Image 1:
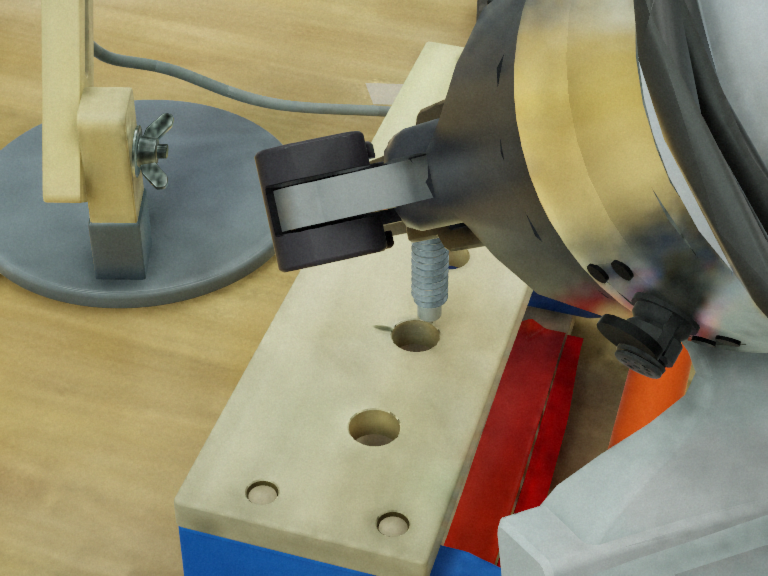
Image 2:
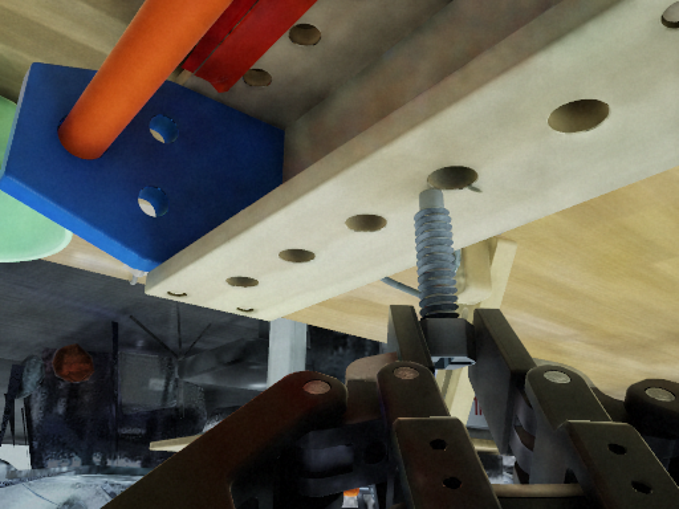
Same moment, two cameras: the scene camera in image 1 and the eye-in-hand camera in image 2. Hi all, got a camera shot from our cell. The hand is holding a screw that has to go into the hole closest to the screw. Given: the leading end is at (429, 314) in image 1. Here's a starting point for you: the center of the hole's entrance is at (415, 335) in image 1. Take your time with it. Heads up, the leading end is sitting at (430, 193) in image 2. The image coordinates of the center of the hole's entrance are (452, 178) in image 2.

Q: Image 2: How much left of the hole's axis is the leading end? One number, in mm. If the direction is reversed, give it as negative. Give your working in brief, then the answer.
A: Leading end at (430, 193), hole at (452, 178)
Gap along the axis ≈ 2.9 mm
Pushed straight in, it lands at (430, 185)
Its miss has a component of 22.7 px left
Scale that way ≈ 3.4 px/mm
Offset = 22.7 / 3.4 = 6.7 mm
Final answer: 6.7
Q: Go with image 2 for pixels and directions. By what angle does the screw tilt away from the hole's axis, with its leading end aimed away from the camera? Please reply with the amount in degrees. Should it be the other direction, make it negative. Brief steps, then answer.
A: If it were straight, the screw would be seen about 62° from end-on
It's seen about 63° from end-on
Its tail end leans 63 - 62 = 1° farther from the camera, so its leading end points closer to the camera
Final answer: -1
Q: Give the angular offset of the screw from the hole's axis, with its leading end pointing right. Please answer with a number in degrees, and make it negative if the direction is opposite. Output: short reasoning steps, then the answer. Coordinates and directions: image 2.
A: Leading end at (430, 193)
50 mm back along its center line: (442, 358)
If it were straight, that would be at (439, 358)
The difference has a component of 2.9 px right
At about 3.76 px/mm, that's 2.9 / 3.76 = 0.8 mm
Its tail end leans asin(0.8 / 50) = 1° that way, so its leading end points left
Final answer: -1
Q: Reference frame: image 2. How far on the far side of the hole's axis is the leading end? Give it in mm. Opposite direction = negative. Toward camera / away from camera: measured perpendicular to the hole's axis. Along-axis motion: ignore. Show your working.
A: Image 2: leading end at (430, 193), hole at (452, 178)
Image 1: leading end at (429, 314), hole at (415, 335)
Let g be the gap along the axis, d the offset away from image 2's camera, and s the offset to the right in image 2
s ≈ -6.7 mm
In image 2 it looks 3.8 mm out along the axis: 0.87 g + 0.49 d + 0.01 s = 3.8
In image 1 it looks 3.9 mm across the axis (right is positive): -0.57 d - 0.82 s = 3.9
Solving: g = 2.9 mm, d = 2.8 mm
Final answer: 2.8
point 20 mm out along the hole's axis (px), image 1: (417, 283)
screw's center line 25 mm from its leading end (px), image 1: (430, 249)
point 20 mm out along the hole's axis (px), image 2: (457, 240)
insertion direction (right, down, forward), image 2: [0.01, -0.92, 0.38]
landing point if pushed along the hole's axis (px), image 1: (429, 322)
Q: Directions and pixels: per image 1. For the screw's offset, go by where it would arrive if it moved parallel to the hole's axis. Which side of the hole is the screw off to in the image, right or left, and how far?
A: Right, 3.9 mm
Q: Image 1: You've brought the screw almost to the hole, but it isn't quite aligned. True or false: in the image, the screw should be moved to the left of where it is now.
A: True
